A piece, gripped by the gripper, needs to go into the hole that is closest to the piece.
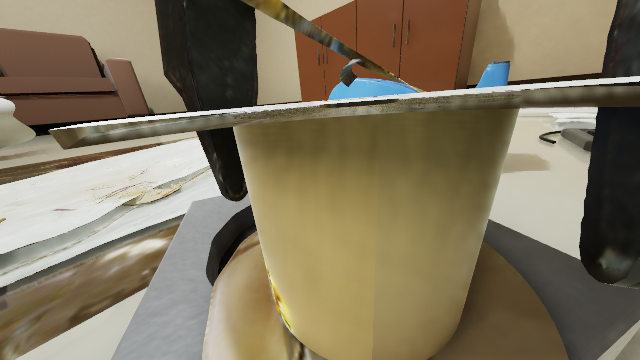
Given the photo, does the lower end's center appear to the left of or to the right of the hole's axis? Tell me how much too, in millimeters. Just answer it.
13 mm right
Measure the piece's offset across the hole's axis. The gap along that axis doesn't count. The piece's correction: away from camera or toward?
Away from the camera.
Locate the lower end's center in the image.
(356, 265)
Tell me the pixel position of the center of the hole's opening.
(314, 224)
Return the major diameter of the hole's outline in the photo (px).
219
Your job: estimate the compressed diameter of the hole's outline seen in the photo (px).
141
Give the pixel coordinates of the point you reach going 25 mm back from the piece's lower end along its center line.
(355, 182)
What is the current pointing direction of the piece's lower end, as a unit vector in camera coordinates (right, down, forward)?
[0.08, 0.92, 0.37]
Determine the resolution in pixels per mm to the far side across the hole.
1.4
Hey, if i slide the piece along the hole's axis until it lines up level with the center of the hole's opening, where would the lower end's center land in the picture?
(356, 274)
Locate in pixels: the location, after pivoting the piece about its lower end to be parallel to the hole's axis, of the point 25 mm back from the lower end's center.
(355, 182)
